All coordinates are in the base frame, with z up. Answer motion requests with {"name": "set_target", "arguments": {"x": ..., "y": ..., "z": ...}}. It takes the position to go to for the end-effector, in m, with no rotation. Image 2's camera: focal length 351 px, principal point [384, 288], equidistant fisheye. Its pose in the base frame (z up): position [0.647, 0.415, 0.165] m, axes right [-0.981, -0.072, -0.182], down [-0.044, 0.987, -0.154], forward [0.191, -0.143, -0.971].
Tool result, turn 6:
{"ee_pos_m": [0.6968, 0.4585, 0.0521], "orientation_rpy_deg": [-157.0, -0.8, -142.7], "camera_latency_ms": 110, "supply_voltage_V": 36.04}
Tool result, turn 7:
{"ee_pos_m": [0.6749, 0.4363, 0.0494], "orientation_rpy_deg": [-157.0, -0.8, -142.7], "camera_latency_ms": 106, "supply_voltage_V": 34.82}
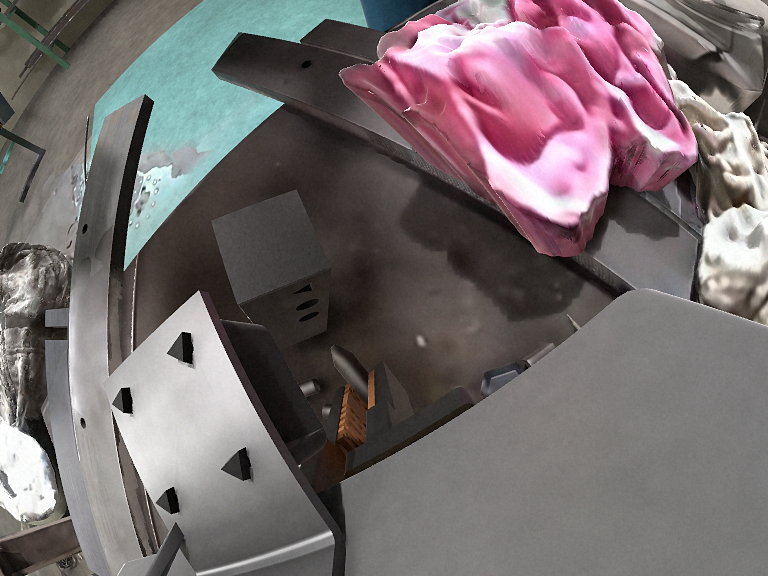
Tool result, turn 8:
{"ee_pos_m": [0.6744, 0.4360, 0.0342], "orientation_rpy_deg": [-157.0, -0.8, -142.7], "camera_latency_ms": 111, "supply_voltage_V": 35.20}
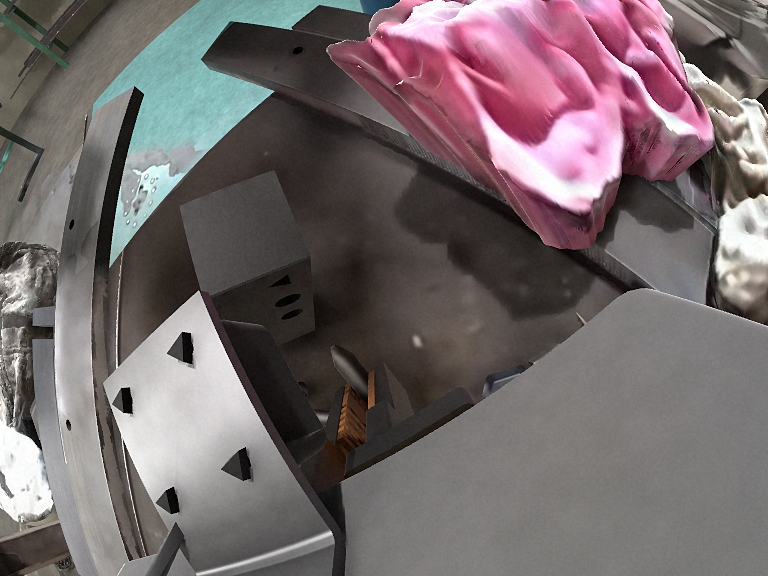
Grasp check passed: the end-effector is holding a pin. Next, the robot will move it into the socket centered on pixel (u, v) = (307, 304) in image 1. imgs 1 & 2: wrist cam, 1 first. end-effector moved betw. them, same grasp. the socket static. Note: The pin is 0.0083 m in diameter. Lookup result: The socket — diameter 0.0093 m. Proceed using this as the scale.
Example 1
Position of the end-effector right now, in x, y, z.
[0.6744, 0.4360, 0.0342]
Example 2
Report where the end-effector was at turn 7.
[0.6749, 0.4363, 0.0494]
